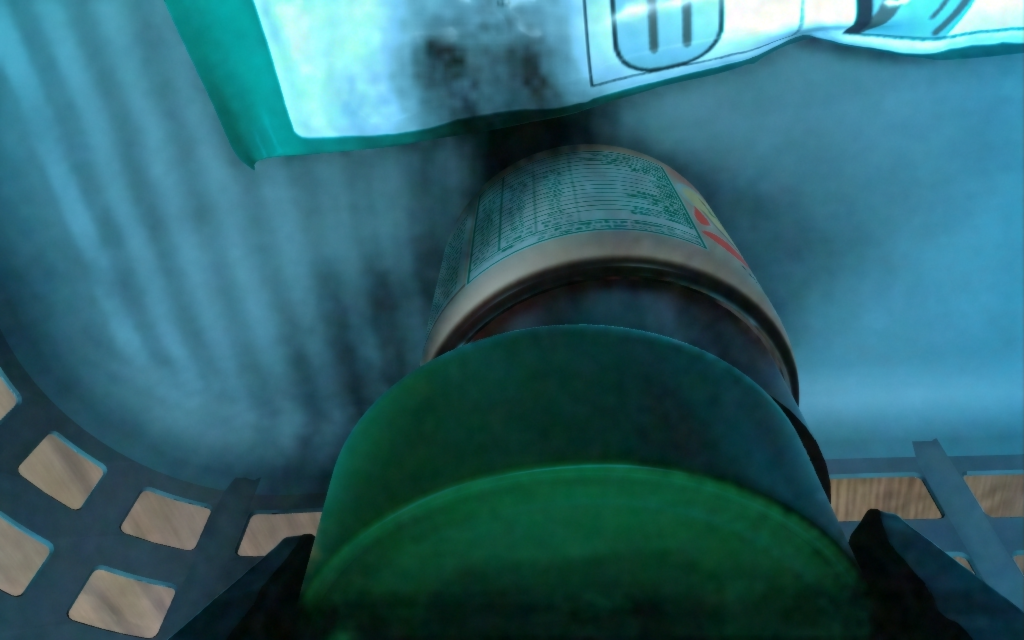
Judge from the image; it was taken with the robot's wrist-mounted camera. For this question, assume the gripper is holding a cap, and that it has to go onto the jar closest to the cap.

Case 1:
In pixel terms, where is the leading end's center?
[568, 528]
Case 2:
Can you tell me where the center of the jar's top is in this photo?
[624, 527]
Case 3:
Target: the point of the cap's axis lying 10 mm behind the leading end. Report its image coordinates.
[573, 586]
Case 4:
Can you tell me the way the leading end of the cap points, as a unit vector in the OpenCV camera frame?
[0.00, -0.51, 0.86]
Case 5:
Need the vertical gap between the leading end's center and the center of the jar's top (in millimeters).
3.2 mm
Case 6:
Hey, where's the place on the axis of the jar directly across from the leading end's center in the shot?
[627, 544]
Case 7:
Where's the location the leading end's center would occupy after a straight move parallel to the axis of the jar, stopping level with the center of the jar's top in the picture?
[567, 511]
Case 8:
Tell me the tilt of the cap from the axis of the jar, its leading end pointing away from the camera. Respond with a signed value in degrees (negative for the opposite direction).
0.8
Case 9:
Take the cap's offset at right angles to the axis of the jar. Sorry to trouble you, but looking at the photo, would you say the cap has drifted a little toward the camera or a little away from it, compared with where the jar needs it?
toward
